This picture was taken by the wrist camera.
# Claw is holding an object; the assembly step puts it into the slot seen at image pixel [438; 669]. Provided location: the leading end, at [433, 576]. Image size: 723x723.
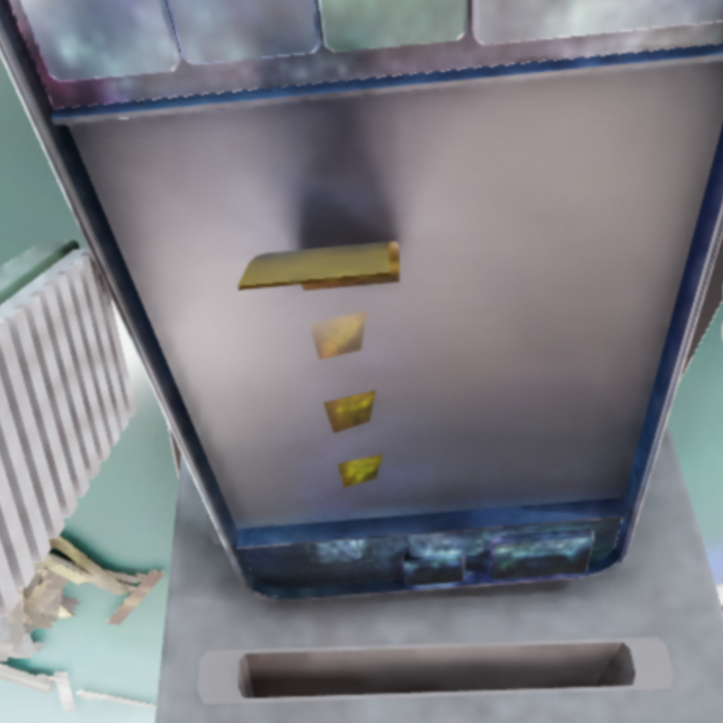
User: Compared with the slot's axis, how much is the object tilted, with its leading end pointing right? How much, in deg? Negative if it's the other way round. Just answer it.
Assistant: 6.7

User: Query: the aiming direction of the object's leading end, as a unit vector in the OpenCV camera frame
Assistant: [0.08, 0.59, 0.80]

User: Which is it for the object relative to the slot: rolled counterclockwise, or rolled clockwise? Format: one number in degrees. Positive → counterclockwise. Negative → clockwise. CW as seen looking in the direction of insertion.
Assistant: 0.0

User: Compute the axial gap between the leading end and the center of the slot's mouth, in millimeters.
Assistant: 3.7 mm

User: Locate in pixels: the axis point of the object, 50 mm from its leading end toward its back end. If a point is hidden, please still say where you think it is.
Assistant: [423, 435]

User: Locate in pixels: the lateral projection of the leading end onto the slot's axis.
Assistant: [440, 662]

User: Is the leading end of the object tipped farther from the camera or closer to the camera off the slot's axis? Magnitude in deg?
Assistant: farther, 2.0°

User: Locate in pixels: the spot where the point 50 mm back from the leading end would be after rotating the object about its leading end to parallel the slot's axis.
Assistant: [462, 433]

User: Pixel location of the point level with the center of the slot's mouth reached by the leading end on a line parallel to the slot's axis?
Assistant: [431, 584]

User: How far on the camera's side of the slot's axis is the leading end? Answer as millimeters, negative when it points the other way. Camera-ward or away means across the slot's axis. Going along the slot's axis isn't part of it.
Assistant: -17.3
